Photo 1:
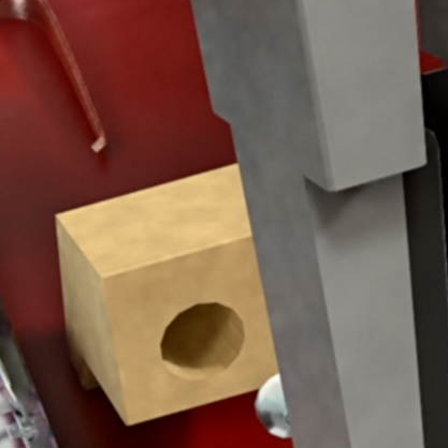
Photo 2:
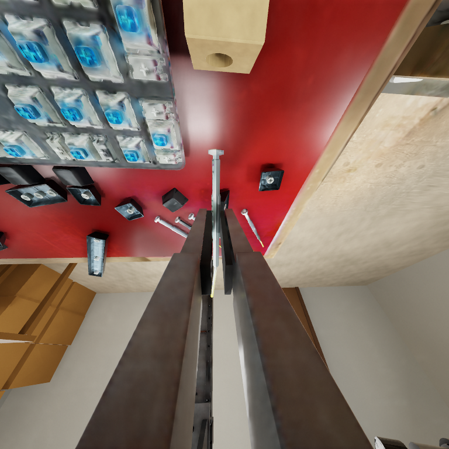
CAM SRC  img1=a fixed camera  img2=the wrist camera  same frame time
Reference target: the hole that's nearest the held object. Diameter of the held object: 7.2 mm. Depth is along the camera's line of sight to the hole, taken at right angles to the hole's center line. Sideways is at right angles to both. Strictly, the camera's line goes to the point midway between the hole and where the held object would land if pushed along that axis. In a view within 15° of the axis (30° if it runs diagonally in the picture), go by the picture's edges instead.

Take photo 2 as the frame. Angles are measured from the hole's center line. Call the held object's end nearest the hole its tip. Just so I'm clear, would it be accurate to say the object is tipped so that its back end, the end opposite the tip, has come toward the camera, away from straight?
Yes
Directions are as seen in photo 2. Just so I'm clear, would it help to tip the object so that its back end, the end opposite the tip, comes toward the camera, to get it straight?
No
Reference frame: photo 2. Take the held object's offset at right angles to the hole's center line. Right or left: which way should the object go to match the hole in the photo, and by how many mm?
Right, 0.8 mm
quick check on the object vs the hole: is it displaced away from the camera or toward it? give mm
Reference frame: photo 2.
toward the camera, 8.9 mm
